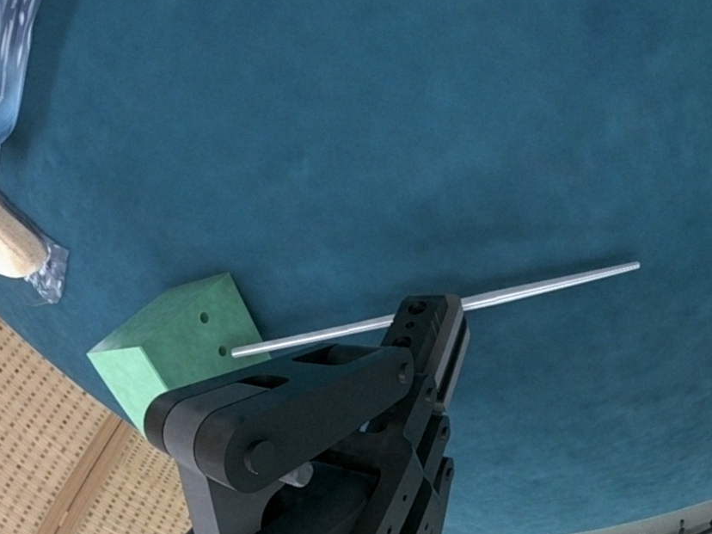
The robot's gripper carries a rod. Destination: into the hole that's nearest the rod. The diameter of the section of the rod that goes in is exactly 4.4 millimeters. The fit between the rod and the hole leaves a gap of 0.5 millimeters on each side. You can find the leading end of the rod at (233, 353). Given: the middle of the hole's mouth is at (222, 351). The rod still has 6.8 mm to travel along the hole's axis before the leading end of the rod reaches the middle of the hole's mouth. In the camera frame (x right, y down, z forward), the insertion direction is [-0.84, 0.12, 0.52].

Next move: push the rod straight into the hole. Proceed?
No. Tilt the rod's rear end 5 degrees down in the image and 6 degrees closer to the camera, pivoting on its leading end. Shift the rod 1 mm up in the image. Then slide it straight in.
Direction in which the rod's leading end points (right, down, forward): [-0.88, 0.20, 0.42]
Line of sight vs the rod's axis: 53 degrees
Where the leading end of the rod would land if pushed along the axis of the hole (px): (223, 354)
